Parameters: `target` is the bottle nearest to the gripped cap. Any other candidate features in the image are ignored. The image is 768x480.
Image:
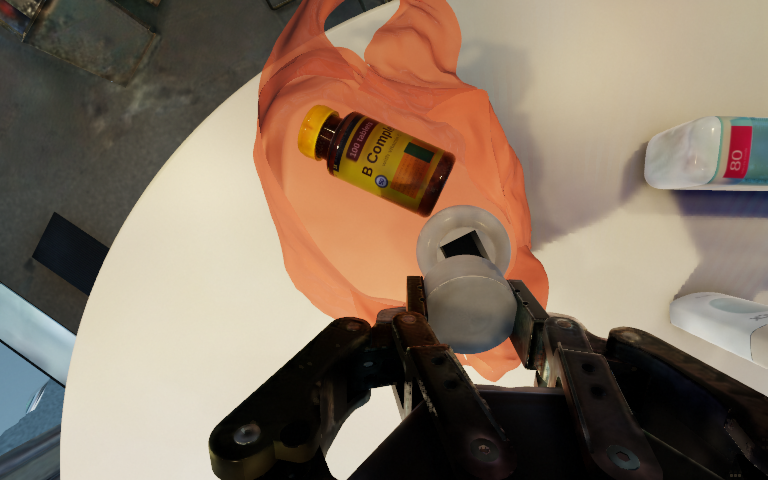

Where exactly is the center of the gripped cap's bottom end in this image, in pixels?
x=463, y=292
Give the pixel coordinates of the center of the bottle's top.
x=466, y=255
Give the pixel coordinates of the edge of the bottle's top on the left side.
x=436, y=255
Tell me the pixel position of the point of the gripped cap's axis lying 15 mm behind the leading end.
x=468, y=312
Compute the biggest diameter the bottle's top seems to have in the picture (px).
59 px
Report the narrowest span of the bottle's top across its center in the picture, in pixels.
57 px
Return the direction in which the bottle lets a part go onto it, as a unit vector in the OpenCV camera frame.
[0.14, -0.06, 0.99]
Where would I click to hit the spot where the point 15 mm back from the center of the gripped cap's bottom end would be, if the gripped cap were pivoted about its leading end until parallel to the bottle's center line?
x=465, y=299
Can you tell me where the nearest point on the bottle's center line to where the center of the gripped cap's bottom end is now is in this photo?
x=472, y=263
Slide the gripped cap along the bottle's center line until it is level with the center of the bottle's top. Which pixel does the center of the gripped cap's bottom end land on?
x=458, y=279
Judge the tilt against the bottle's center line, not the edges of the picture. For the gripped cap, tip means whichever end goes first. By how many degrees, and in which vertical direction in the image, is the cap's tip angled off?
22° up
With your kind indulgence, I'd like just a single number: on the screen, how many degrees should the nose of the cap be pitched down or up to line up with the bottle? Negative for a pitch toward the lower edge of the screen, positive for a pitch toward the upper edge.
-22°
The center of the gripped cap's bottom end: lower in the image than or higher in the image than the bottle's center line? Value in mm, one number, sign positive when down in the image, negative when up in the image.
12.9
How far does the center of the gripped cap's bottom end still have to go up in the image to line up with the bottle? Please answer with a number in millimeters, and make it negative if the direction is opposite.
12.9
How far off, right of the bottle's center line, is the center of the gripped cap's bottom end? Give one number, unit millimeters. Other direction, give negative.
-3.9
